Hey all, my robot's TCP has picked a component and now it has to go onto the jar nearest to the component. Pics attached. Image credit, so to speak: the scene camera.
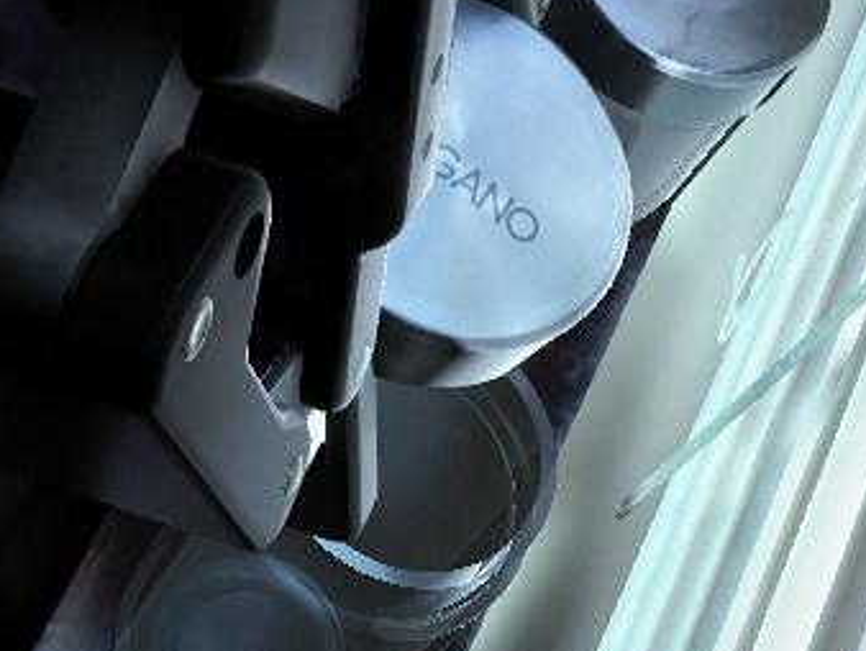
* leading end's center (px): x=409, y=208
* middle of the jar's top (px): x=415, y=445
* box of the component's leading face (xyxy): [224, 34, 582, 389]
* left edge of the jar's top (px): x=266, y=421
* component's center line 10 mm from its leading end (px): x=445, y=172
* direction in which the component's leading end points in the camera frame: [-0.47, 0.32, 0.82]
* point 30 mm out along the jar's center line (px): x=494, y=348
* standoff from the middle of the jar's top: 33.9 mm
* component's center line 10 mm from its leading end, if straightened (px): x=437, y=167
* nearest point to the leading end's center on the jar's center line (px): x=506, y=334
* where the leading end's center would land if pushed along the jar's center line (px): x=329, y=331

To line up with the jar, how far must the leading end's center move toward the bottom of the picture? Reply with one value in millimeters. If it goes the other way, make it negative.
13.8

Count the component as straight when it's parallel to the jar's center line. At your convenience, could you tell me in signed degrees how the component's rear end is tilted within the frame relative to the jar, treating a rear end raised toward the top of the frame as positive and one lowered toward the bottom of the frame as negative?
-2.3°

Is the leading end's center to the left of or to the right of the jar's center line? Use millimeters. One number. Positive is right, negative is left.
-12.0

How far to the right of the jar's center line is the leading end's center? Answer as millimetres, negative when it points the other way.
-12.0

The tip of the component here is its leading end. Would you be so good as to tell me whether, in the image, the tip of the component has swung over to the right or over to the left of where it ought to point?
It has swung 5.6° over to the left.

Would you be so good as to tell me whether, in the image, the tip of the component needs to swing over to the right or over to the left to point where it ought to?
It needs to swing 5.6° over to the right.
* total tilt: 6.0°
